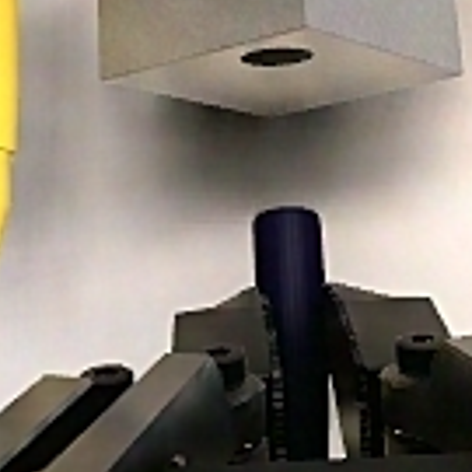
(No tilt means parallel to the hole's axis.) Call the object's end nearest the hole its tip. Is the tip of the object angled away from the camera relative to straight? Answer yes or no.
yes

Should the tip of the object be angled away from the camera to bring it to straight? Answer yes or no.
no
